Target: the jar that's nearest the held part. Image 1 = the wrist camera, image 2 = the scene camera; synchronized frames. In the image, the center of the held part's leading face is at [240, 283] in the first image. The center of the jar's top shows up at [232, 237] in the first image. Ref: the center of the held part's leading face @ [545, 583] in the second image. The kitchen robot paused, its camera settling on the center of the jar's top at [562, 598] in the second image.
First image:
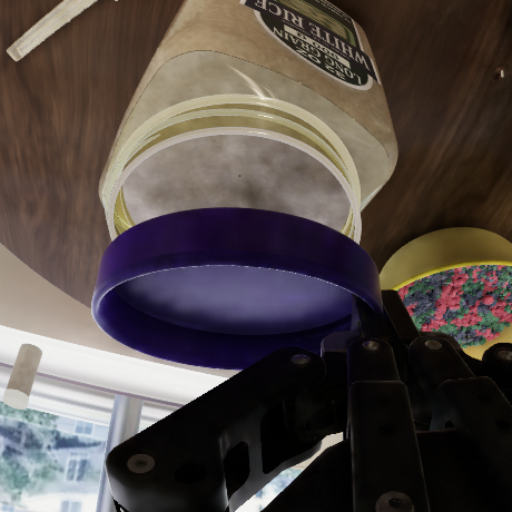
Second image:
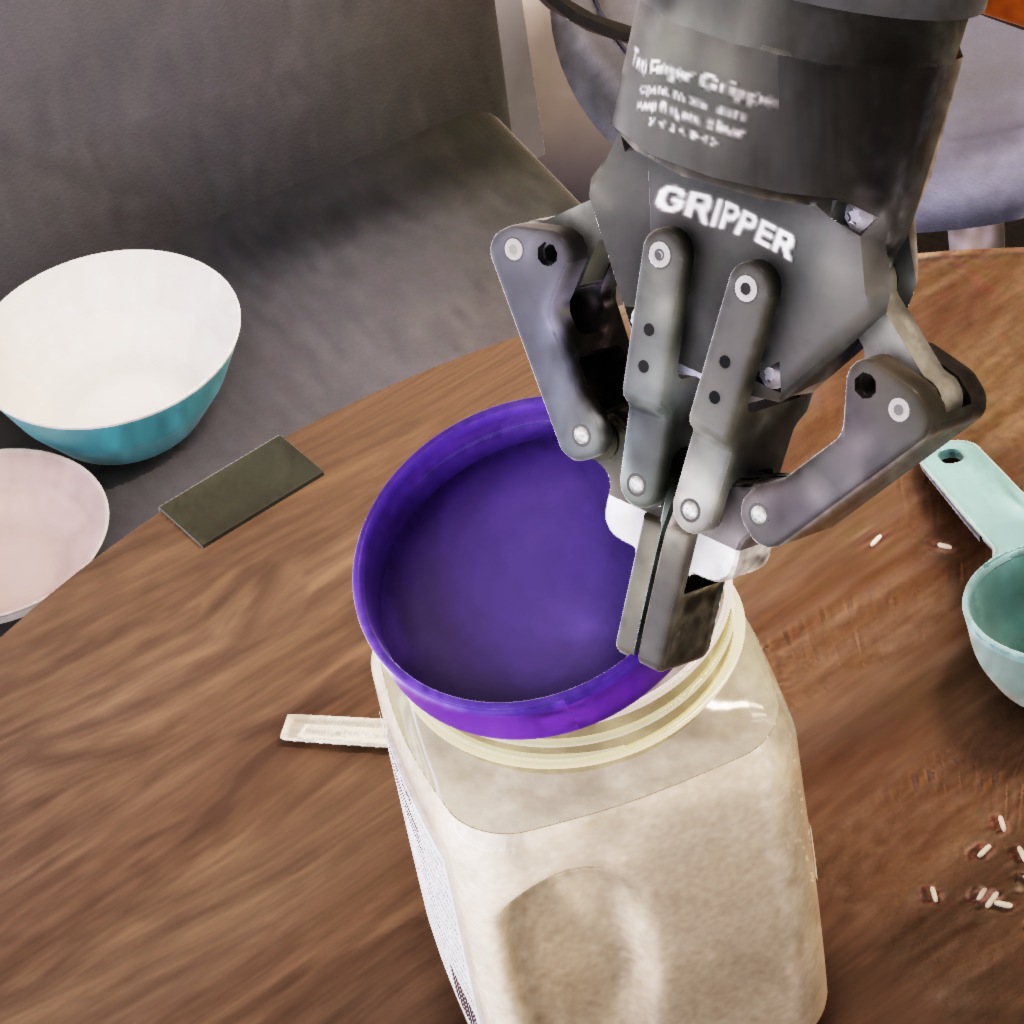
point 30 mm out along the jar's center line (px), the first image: [224, 307]
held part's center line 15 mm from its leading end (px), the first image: [238, 325]
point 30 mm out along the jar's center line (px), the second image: [547, 514]
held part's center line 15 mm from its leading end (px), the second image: [528, 551]
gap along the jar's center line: 14 mm
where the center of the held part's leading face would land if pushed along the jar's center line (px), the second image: [552, 621]
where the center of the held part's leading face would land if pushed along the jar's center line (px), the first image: [242, 253]
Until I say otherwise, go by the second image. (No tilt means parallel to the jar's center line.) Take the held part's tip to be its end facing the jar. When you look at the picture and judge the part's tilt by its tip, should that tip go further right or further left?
The tip should go further left.
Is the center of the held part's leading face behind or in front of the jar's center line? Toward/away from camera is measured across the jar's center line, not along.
in front
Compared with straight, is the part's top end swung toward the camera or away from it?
The top end is swung toward the camera.
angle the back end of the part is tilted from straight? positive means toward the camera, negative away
+10.1°
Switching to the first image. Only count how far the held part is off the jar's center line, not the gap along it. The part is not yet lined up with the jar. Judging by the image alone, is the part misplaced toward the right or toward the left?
Toward the right
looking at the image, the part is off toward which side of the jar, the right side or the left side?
the right side
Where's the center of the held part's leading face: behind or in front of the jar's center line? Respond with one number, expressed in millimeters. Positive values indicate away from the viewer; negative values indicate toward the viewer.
8
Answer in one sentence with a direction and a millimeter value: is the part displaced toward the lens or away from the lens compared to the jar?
It is displaced 8 mm away from the lens.
